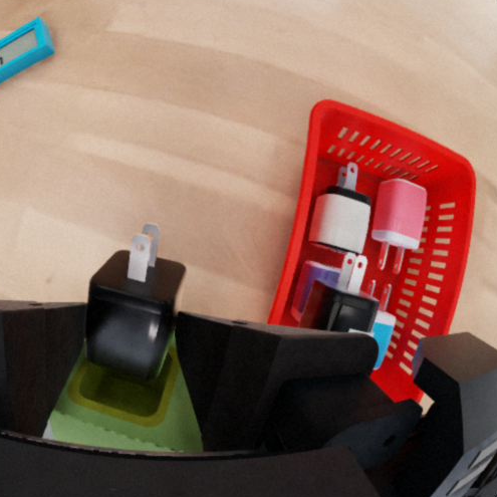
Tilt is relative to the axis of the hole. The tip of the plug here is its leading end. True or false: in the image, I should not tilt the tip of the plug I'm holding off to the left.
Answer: True
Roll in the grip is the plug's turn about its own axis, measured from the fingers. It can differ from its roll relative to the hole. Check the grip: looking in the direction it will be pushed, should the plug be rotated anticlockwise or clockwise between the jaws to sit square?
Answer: It should be rotated anticlockwise between the jaws.
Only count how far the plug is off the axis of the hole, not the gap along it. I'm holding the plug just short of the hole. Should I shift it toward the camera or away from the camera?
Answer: I should shift it toward the camera.
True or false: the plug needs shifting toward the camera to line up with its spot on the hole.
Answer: True
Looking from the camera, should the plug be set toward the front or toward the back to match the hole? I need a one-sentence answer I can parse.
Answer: It should be set toward the front.
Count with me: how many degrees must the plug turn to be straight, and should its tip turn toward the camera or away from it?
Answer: 9 degrees, away from the camera.
